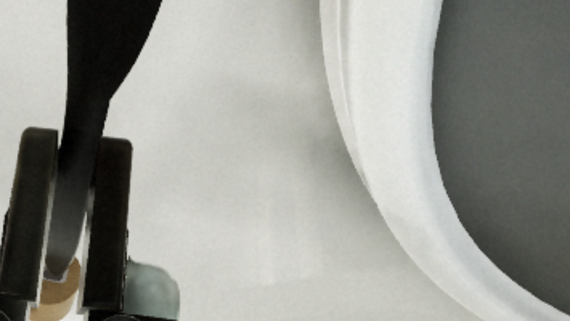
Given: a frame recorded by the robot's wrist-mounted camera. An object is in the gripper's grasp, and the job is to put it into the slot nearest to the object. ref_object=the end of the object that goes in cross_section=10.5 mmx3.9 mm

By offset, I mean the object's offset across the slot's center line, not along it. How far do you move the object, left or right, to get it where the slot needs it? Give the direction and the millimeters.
2.8 mm left
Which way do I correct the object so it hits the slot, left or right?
left
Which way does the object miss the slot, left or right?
right
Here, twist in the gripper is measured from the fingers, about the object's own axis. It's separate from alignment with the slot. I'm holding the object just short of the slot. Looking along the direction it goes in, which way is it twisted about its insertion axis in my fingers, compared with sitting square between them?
Clockwise
